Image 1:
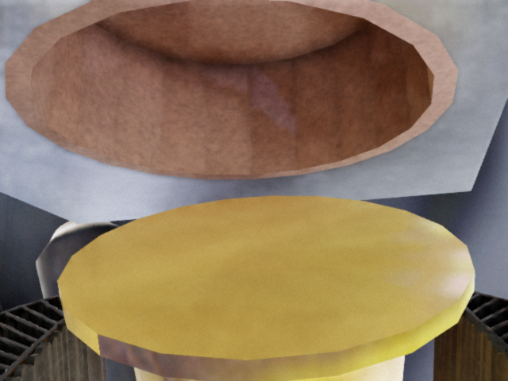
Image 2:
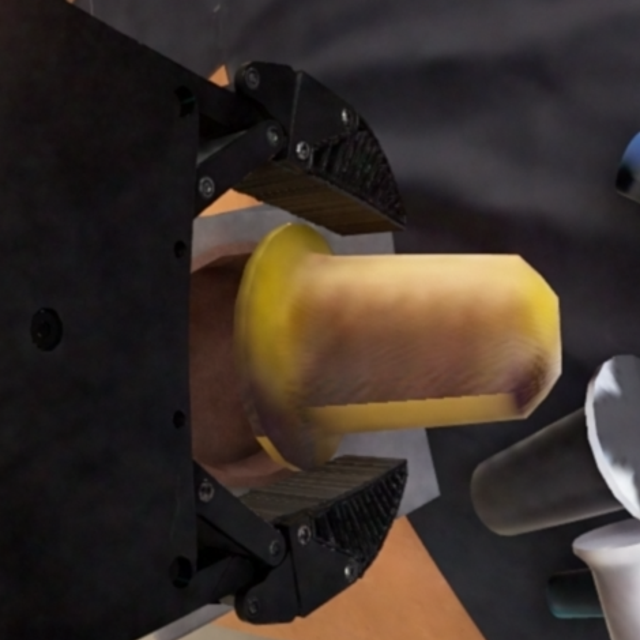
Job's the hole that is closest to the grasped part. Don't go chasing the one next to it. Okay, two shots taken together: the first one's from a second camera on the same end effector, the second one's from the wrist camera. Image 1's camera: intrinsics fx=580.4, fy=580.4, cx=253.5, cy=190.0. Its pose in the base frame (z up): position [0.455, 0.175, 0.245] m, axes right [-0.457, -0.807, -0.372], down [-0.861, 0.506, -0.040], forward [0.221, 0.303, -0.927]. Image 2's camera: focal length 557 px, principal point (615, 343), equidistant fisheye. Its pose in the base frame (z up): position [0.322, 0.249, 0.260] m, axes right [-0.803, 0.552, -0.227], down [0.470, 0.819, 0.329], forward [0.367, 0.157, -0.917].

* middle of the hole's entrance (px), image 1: (233, 114)
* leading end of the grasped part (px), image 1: (263, 251)
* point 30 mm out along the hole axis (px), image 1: (235, 249)
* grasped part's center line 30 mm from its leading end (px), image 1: (270, 374)
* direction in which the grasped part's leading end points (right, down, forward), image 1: [-0.06, -0.96, -0.27]
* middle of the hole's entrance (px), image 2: (254, 364)
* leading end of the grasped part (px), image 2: (300, 347)
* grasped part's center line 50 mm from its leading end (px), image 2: (435, 340)
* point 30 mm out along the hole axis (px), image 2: (289, 363)
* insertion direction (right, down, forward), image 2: [-0.88, 0.04, 0.47]
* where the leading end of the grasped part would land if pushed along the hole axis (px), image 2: (264, 349)
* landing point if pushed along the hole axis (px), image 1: (260, 122)

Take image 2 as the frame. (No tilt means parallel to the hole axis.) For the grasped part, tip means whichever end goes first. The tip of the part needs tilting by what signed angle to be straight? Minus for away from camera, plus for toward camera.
-32°

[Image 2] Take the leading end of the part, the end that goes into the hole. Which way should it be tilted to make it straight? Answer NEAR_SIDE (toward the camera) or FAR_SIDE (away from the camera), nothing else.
FAR_SIDE

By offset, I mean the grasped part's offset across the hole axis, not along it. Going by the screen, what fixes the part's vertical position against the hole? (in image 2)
Bring it lower

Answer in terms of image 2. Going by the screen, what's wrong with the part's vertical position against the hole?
It's high

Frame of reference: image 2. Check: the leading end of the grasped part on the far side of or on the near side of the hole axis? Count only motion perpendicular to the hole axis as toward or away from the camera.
far side

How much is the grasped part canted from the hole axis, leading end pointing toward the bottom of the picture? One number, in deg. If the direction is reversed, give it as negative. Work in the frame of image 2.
0

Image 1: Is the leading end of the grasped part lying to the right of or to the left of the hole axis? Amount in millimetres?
right, 5.9 mm
